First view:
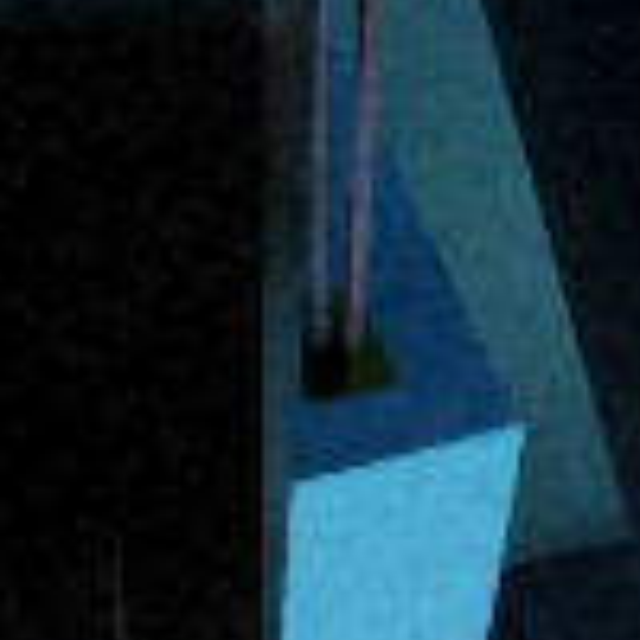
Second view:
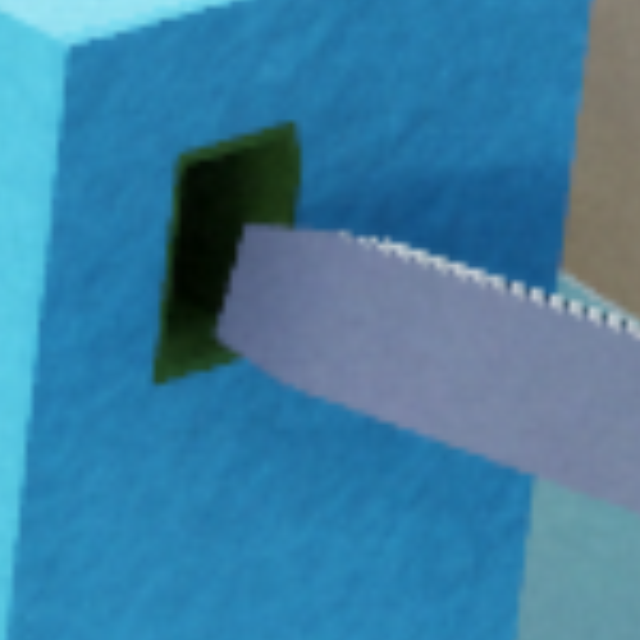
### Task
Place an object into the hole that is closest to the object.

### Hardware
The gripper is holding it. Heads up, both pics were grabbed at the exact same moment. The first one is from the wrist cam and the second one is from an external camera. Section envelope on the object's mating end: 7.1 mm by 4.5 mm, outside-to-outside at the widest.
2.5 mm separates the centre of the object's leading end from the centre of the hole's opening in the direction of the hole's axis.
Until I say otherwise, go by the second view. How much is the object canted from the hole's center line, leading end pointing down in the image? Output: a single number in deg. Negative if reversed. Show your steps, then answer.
Leading end at (259, 286)
10 mm back along its center line: (428, 346)
If it were straight, that would be at (424, 365)
The difference has a component of 19.3 px up in the image
At about 23.3 px/mm, that's 19.3 / 23.3 = 0.8 mm
Its rear end leans asin(0.8 / 10) = 5° that way, so its leading end points down in the image
Final answer: 5
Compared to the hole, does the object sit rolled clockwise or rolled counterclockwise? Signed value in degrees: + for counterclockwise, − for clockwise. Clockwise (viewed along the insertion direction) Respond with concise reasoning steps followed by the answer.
Across its leading end, its midline runs from (242, 348) to (277, 223)
Matched to the hole, that would run from (257, 347) to (262, 224)
So it's rolled about 19° clockwise
Final answer: -19
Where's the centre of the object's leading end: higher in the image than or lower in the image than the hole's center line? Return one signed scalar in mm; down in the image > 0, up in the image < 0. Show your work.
Leading end at (259, 286), hole at (229, 251)
Gap along the axis ≈ 2.5 mm
Pushed straight in, it lands at (219, 266)
Its miss has a component of 17.4 px down in the image
Scale that way ≈ 23.06 px/mm
Offset = 17.4 / 23.06 = 0.8 mm
Final answer: 0.8
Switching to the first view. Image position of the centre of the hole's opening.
(330, 345)
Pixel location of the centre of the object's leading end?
(335, 320)
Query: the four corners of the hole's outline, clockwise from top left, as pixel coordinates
(270, 311), (353, 292), (391, 380), (305, 401)
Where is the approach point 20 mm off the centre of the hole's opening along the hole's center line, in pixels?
(336, 183)
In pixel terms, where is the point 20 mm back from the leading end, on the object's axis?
(343, 171)
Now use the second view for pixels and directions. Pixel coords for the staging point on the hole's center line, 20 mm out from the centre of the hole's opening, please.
(559, 411)
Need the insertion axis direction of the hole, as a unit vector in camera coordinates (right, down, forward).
[-0.72, -0.37, 0.58]
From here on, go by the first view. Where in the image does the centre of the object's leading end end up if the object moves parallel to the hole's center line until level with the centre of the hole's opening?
(334, 338)
